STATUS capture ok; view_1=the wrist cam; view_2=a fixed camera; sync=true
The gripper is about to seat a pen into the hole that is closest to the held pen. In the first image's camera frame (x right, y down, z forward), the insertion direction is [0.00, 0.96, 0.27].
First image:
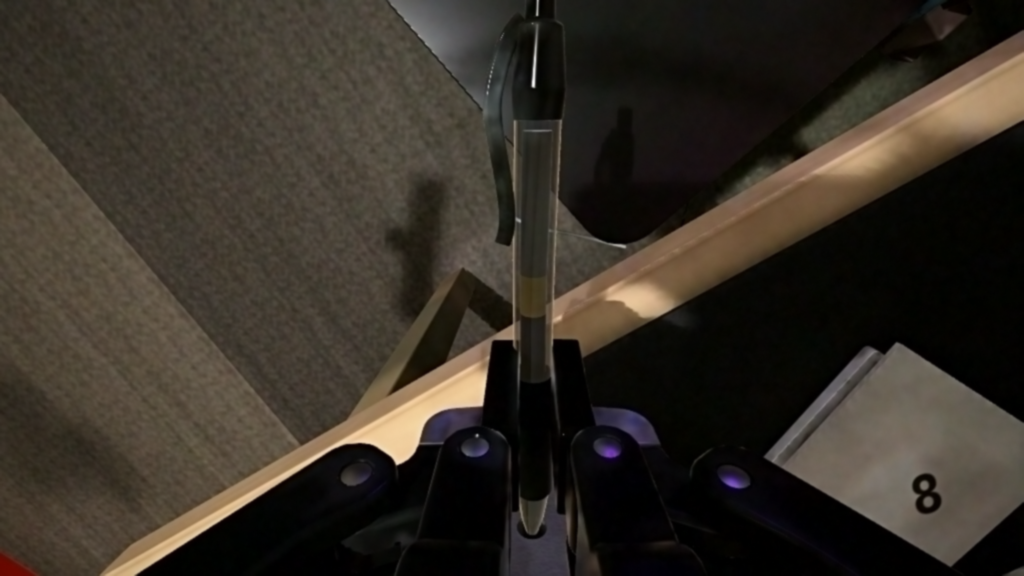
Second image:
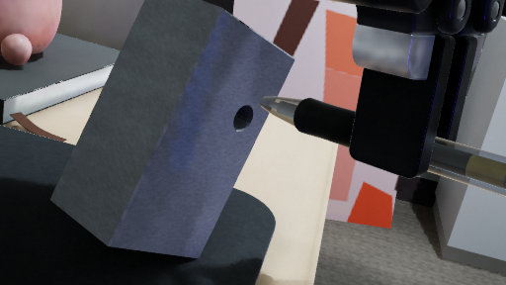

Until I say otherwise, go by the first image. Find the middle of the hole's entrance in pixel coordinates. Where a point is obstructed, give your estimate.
(531, 527)

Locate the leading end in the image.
(532, 529)

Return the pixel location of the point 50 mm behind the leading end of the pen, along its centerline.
(534, 390)

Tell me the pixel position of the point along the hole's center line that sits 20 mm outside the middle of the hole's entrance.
(532, 474)

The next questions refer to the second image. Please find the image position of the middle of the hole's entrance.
(243, 118)

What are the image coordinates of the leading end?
(263, 102)

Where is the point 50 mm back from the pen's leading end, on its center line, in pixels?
(395, 142)

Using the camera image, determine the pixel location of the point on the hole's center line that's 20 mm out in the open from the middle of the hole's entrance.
(287, 139)

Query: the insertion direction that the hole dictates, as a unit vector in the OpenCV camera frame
[-0.72, -0.37, 0.59]

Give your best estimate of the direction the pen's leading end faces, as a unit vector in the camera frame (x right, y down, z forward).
[-0.74, -0.27, 0.62]

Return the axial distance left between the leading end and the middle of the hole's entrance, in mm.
7.0 mm

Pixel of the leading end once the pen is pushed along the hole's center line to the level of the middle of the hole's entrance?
(248, 95)

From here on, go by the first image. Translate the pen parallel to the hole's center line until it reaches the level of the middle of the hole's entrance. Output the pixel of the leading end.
(531, 548)

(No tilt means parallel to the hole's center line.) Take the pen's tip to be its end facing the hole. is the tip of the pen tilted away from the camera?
yes

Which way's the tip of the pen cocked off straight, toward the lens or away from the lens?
Away

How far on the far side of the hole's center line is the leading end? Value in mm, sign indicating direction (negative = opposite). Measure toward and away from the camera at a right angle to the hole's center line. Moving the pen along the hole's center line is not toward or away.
-8.4

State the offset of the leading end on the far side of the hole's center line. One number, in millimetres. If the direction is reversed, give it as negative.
-8.4

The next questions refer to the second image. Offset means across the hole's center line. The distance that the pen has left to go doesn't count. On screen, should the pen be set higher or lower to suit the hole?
lower

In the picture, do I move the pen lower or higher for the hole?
Move it lower in the picture.
